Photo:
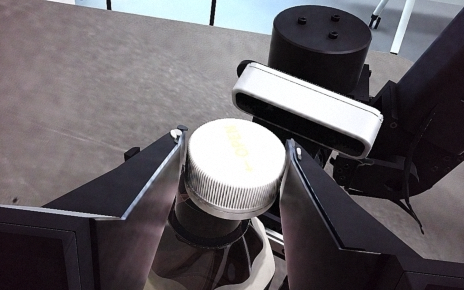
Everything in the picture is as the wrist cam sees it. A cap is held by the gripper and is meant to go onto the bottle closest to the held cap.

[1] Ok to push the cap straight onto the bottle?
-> No. Shift the cap 5.7 mm left and 5.4 mm farther from the camera. Then slide it straight on.
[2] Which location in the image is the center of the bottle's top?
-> (213, 185)
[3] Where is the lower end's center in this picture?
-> (231, 182)
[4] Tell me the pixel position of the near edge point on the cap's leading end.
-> (224, 219)
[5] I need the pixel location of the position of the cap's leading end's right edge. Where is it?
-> (277, 191)
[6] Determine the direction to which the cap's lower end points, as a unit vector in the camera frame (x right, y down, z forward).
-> [-0.14, 0.74, 0.66]
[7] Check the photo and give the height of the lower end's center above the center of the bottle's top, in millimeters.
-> 9.3 mm
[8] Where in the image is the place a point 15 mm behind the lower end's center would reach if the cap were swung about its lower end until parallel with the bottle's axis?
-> (238, 149)
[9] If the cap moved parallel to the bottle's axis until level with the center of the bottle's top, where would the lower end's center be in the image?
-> (227, 201)
